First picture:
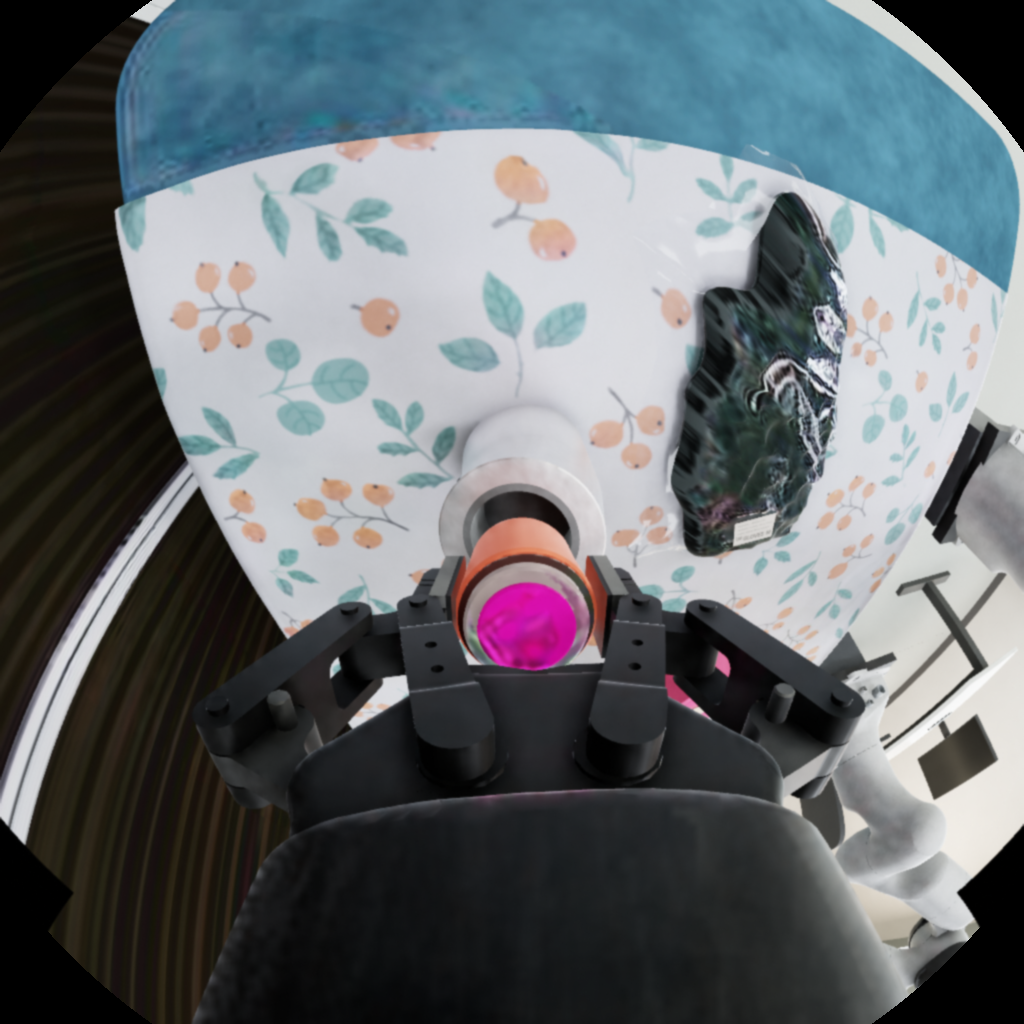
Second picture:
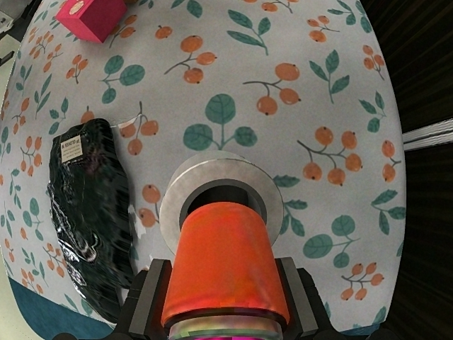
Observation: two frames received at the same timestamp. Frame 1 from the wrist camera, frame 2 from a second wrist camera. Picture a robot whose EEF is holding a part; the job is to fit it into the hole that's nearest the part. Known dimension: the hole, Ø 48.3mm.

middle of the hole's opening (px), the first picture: (520, 539)
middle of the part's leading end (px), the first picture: (522, 569)
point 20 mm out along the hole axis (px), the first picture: (514, 561)
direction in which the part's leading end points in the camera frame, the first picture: [0.01, -0.18, 0.98]
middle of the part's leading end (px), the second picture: (224, 236)
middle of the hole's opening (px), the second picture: (224, 222)
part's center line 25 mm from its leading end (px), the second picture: (225, 275)
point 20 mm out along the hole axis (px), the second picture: (230, 239)
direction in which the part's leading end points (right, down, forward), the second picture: [-0.03, -0.43, 0.90]
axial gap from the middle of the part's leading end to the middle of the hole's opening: 20.9 mm
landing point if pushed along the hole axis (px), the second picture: (218, 219)
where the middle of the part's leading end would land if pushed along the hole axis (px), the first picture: (527, 545)
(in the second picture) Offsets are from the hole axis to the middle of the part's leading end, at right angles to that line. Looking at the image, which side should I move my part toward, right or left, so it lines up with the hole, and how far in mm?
Right, 2.6 mm
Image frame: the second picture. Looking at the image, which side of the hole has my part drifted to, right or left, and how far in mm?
Left, 2.6 mm
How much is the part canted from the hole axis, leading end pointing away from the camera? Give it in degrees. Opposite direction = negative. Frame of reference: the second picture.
-11
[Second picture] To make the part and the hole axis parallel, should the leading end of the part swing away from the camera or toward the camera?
away
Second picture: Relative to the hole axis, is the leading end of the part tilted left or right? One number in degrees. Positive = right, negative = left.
11
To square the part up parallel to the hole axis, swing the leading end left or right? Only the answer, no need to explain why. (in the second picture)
left
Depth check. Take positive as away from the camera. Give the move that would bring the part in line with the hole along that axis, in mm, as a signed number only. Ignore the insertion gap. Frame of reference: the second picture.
+3.6
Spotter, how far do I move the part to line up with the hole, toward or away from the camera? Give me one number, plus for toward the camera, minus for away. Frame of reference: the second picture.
-3.6 mm
